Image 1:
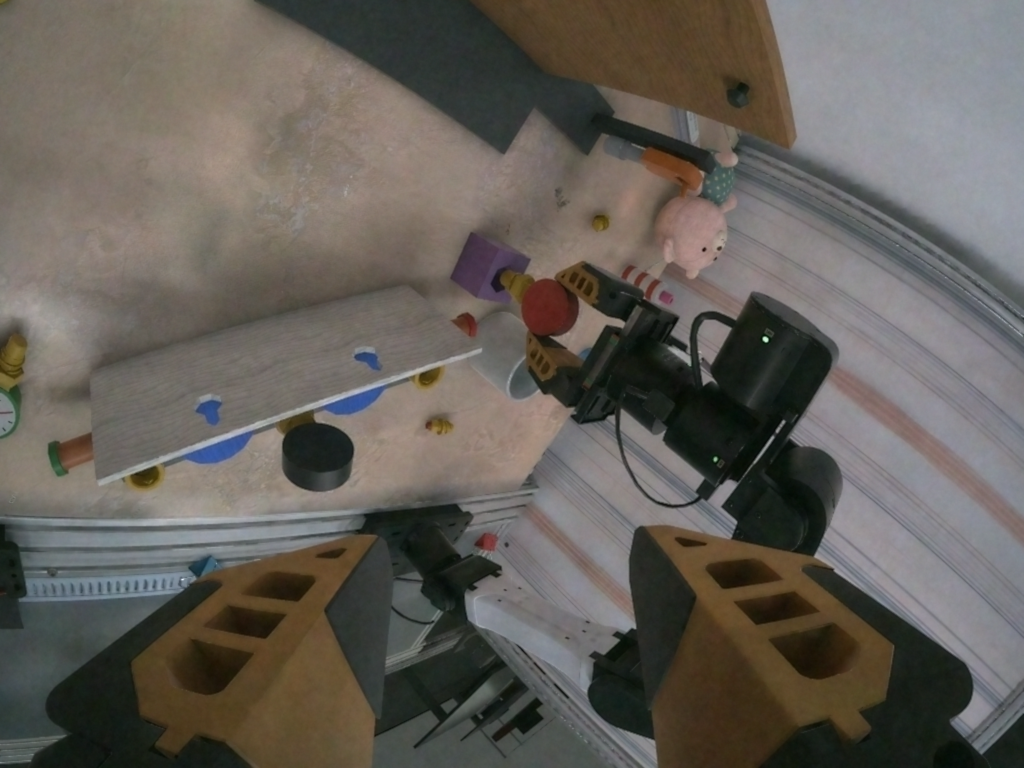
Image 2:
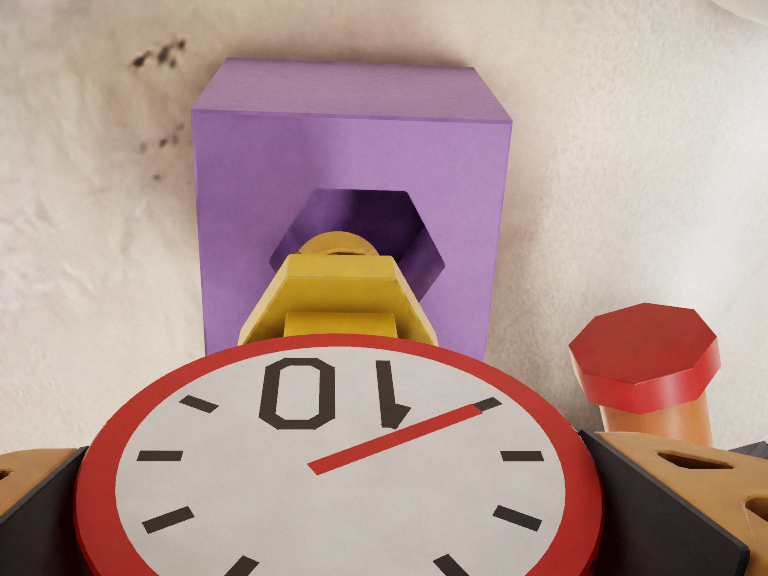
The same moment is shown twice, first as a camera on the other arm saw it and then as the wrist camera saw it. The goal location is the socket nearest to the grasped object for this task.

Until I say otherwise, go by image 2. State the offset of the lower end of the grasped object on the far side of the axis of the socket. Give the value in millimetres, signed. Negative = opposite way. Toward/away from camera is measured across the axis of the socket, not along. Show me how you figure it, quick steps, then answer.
Image 2: leading end at (337,268), socket at (357,263)
Image 1: leading end at (505,276), socket at (502,279)
Let g be the gap along the axis, d the offset away from image 2's camera, and s the offset to the right in image 2
s ≈ -3.3 mm
In image 2 it looks 0.8 mm out along the axis: 0.41 g + 0.91 d + 0.03 s = 0.8
In image 1 it looks 0.7 mm out along the axis: 0.76 g - 0.62 d + 0.17 s = 0.7
Solving: g = 1.8 mm, d = 0.2 mm
Final answer: 0.2
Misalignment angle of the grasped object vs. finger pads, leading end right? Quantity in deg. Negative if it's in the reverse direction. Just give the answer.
0
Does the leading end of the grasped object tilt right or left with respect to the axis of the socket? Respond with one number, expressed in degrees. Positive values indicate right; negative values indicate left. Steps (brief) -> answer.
Leading end at (337,268)
50 mm back along its center line: (341,458)
If it were straight, that would be at (334,460)
The difference has a component of 6.6 px right
At about 9.14 px/mm, that's 6.6 / 9.14 = 0.7 mm
Its back end leans asin(0.7 / 50) = 1° that way, so its leading end points left
Final answer: -1
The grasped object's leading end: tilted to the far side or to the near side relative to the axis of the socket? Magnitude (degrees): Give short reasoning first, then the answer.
If it were straight, the grasped object would be seen about 25° from end-on
It's seen about 24° from end-on
Its back end leans 25 - 24 = 1° to the near side, so its leading end points to the far side
Final answer: Far side, 1°
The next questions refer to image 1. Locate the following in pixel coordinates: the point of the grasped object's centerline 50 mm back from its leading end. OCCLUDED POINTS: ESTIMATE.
(542,302)
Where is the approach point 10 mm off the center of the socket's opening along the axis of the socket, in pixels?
(509,283)
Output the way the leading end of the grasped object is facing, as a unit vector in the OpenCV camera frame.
[-0.64, -0.57, 0.51]
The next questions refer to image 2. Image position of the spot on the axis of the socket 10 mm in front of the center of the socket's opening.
(358,290)
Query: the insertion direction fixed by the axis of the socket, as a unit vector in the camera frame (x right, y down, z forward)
[-0.04, -0.44, 0.90]
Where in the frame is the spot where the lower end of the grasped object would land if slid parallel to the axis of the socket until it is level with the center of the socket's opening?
(337,264)
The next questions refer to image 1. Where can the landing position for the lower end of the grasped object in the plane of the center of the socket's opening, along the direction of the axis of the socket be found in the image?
(504,275)
